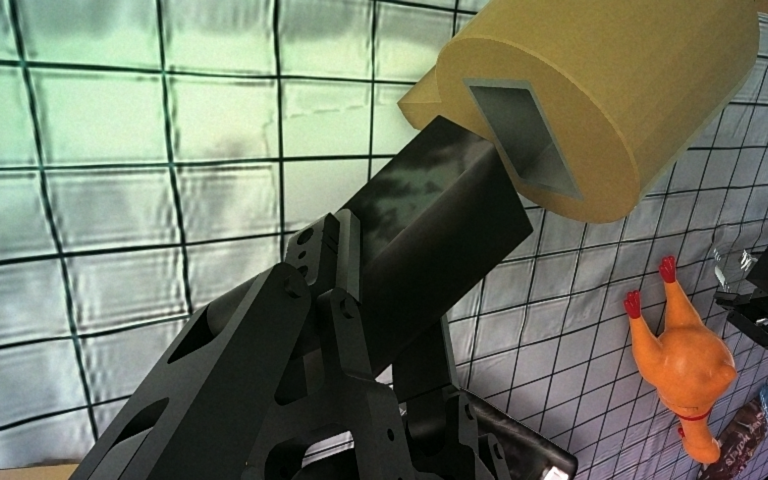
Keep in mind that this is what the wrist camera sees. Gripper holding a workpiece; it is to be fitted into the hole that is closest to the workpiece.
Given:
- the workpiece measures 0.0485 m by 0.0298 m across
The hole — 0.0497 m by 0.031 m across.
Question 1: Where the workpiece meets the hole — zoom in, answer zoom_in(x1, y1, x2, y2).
zoom_in(280, 0, 650, 370)
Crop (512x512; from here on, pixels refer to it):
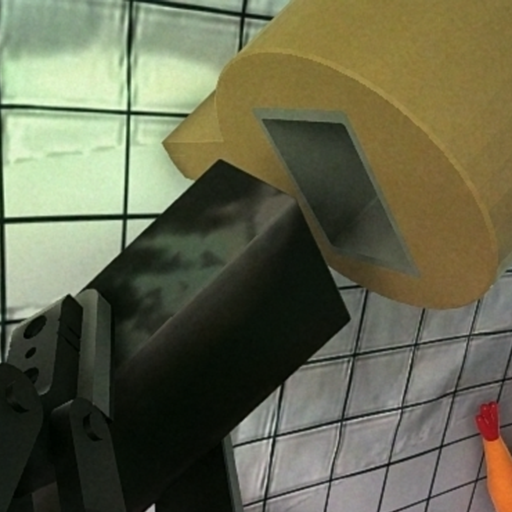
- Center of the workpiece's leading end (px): x=290, y=240
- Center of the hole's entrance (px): x=336, y=194
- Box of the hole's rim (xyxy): [260, 117, 412, 269]
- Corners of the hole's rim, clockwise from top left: x=260, y=117, x=343, y=123, x=412, y=269, x=331, y=245
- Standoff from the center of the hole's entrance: 21.2 mm
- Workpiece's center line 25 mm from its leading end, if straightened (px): x=224, y=309
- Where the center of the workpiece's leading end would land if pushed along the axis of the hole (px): x=344, y=183
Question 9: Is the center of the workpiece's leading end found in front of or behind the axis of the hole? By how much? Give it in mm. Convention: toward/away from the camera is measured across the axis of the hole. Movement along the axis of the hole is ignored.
6.8 mm in front
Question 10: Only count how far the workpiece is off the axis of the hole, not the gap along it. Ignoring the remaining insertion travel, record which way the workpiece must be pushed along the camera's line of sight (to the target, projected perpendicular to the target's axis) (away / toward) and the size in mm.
Away, 6.8 mm
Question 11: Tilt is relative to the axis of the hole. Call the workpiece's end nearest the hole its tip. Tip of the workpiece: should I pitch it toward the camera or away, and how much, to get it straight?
Away, 5°
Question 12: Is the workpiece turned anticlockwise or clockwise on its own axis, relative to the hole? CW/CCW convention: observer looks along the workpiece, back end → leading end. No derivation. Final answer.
Clockwise
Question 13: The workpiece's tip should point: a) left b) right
a
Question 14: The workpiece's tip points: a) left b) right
b
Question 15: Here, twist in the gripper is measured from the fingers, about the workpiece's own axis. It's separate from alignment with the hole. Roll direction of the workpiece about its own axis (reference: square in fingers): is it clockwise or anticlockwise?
Clockwise
